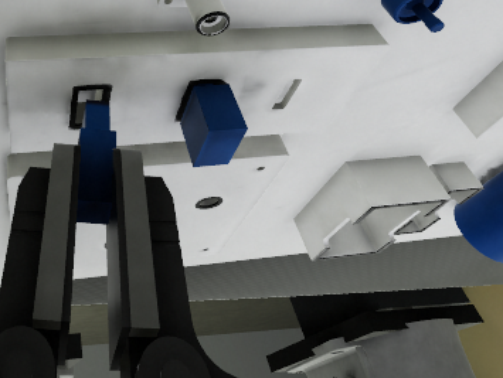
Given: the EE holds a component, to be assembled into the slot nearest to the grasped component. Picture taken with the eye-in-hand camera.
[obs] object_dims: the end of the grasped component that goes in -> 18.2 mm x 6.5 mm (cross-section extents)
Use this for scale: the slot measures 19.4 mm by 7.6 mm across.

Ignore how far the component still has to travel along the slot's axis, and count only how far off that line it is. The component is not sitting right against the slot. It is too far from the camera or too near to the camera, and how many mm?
Too near to the camera, by 7 mm.
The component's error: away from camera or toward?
Toward the camera.
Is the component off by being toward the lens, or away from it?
Toward the lens, 7 mm.
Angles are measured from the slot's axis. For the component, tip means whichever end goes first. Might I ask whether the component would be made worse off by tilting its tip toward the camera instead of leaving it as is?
No
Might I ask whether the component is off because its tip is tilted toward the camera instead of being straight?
No
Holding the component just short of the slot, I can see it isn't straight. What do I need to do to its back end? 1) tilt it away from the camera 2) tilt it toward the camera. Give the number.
1
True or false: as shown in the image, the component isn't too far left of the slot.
True
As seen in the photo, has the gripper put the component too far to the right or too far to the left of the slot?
It has put it too far to the right.
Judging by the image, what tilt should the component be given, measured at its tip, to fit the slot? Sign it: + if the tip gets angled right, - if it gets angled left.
-7°
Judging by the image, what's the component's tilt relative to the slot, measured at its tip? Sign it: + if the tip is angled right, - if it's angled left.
7°
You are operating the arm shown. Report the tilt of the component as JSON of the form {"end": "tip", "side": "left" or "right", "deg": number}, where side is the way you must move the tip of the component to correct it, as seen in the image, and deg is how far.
{"end": "tip", "side": "left", "deg": 7}
